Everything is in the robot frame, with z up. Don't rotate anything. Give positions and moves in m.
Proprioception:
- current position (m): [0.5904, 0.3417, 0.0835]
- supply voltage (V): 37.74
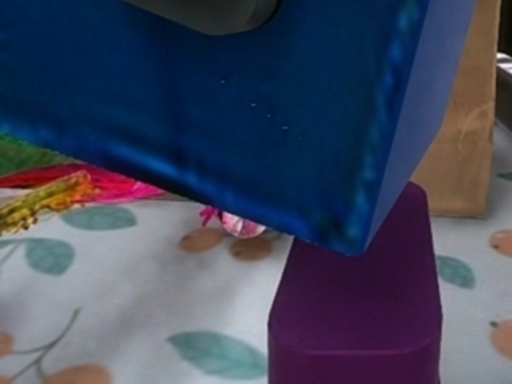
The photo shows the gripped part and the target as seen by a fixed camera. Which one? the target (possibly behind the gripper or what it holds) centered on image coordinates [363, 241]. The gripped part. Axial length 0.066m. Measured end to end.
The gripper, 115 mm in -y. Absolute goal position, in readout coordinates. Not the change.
[0.5904, 0.2267, 0.0835]
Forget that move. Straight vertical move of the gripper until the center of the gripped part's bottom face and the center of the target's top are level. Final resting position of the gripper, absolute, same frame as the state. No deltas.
[0.5904, 0.3417, 0.0601]
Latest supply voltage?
37.74 V
